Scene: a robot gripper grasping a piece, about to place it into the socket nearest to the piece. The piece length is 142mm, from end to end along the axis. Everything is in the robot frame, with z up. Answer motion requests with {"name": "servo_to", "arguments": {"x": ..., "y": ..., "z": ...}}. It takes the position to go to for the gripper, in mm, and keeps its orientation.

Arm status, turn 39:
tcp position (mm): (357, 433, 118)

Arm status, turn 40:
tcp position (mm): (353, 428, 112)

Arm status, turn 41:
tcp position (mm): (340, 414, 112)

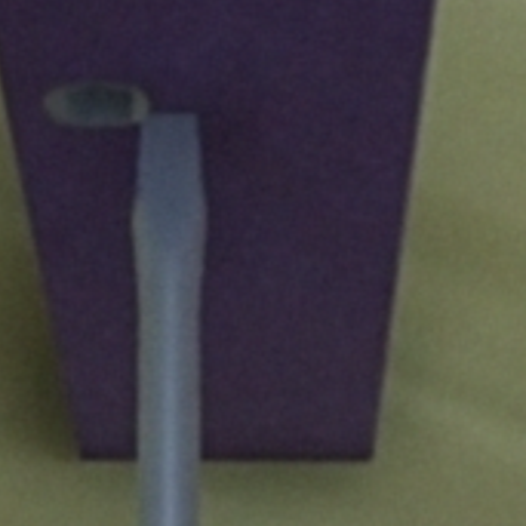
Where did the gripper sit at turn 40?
(353, 428, 112)
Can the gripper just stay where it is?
{"name": "servo_to", "arguments": {"x": 340, "y": 414, "z": 112}}
